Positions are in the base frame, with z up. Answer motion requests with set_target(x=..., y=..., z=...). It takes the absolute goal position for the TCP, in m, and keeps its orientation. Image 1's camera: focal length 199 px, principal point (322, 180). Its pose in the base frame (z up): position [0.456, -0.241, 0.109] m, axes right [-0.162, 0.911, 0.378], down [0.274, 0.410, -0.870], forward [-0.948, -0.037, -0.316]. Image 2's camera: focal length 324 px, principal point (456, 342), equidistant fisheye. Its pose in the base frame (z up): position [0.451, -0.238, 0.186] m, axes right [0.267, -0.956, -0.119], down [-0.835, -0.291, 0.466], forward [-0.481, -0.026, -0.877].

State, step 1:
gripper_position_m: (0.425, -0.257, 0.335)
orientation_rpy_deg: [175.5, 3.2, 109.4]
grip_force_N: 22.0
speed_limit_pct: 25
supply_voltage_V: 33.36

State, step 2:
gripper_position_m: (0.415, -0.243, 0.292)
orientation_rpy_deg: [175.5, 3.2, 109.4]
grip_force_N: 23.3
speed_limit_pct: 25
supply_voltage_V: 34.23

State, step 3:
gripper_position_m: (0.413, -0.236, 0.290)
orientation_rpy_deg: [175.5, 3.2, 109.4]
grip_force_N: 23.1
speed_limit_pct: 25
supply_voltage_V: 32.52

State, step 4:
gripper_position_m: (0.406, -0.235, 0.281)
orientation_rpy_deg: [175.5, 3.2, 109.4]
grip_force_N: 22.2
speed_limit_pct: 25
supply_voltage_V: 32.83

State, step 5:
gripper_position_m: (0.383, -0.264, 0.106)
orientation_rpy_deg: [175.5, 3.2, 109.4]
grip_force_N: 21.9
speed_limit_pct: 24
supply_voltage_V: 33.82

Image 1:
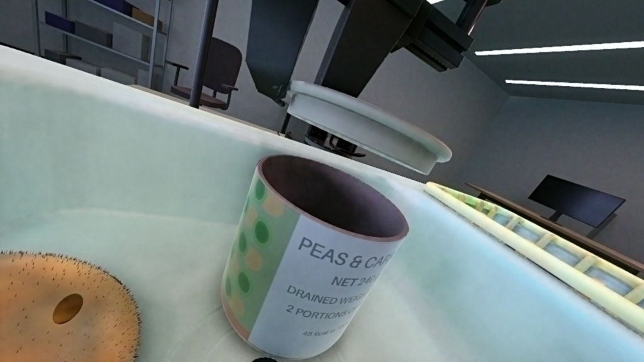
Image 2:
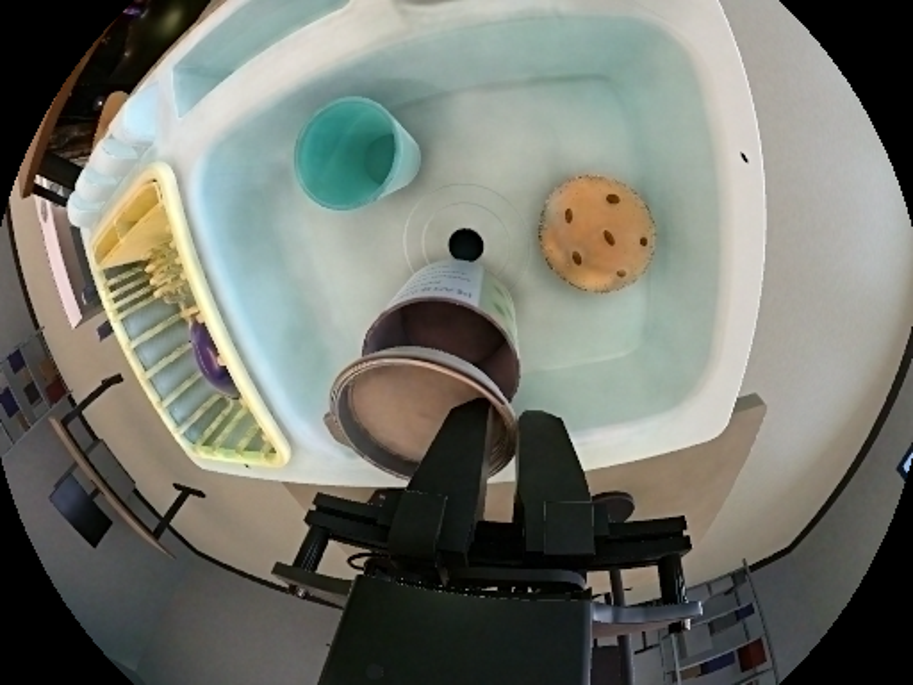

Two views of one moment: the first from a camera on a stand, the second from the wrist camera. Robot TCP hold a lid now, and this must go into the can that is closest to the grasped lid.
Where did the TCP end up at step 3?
(0.413, -0.236, 0.290)
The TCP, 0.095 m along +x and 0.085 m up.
set_target(x=0.478, y=-0.264, z=0.191)
